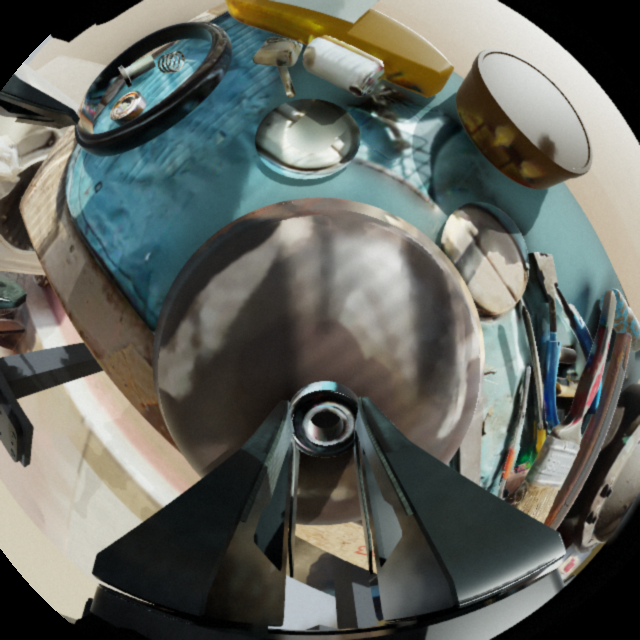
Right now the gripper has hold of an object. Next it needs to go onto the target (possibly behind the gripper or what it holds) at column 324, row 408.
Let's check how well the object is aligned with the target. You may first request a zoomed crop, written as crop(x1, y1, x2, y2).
crop(220, 230, 540, 550)
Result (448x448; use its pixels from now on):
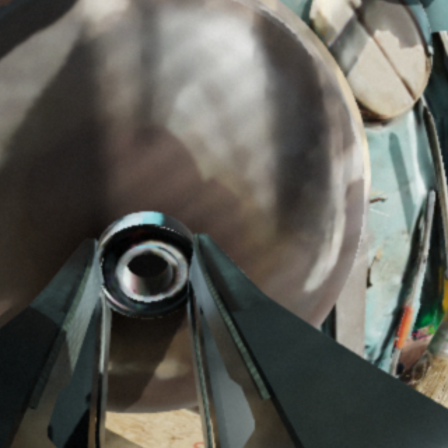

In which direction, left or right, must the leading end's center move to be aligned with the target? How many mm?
Left, 0.1 mm

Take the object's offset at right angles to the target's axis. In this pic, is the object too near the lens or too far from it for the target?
Too far

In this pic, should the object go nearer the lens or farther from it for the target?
Nearer

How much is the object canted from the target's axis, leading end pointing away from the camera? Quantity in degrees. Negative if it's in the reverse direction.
-5

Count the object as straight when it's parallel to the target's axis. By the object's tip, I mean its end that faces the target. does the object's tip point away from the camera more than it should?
no
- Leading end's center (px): (146, 258)
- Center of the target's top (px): (145, 249)
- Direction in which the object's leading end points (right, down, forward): [-0.01, -0.14, 0.99]
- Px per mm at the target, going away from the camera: 3.3
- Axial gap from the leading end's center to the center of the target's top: 3.6 mm
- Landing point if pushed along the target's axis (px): (146, 253)
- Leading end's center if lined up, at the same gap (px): (146, 254)
